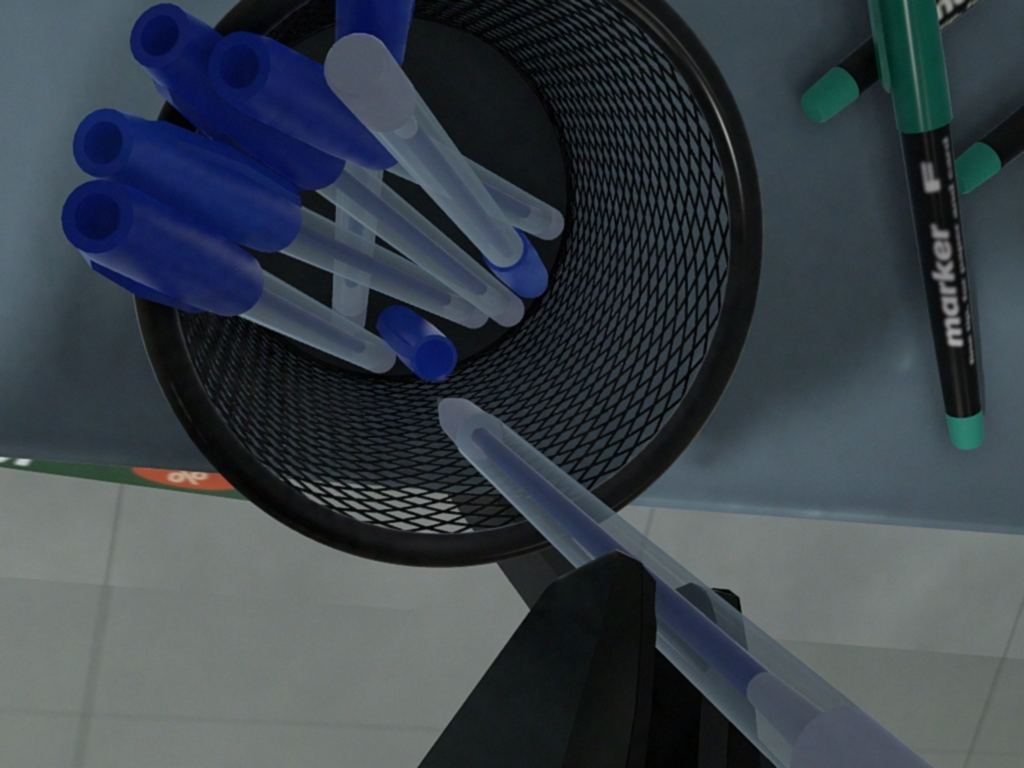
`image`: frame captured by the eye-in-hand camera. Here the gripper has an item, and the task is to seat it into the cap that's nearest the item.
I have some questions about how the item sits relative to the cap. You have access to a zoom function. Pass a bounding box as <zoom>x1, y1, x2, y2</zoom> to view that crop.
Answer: <zoom>330, 280, 500, 450</zoom>
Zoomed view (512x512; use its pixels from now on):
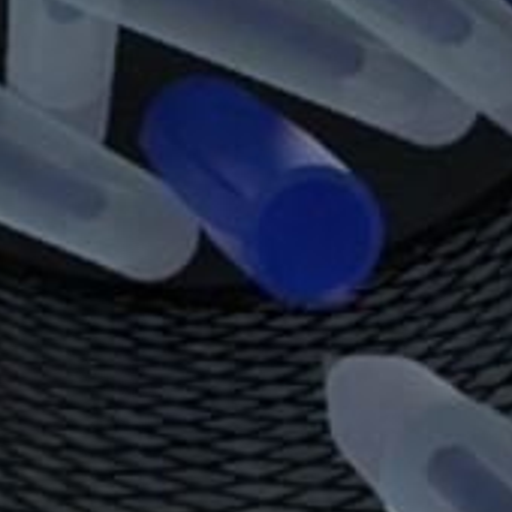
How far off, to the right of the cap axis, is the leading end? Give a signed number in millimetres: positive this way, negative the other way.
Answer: -5.3
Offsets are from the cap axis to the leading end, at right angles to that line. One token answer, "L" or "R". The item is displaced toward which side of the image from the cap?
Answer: L
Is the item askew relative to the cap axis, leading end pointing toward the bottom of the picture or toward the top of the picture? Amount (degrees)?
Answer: 1 degree down
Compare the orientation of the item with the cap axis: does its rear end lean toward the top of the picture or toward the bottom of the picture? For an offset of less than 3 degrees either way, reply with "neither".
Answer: neither
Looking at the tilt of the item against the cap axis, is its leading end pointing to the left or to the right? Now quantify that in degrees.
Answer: 1 degree left
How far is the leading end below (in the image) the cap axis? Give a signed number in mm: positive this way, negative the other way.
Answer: 1.1
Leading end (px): (326, 360)
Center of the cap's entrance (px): (313, 236)
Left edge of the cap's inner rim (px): (255, 240)
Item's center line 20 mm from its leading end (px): (425, 448)
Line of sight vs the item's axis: 20 degrees
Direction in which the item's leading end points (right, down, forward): [-0.31, -0.21, 0.93]
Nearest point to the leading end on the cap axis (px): (417, 334)
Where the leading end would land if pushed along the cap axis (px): (232, 257)
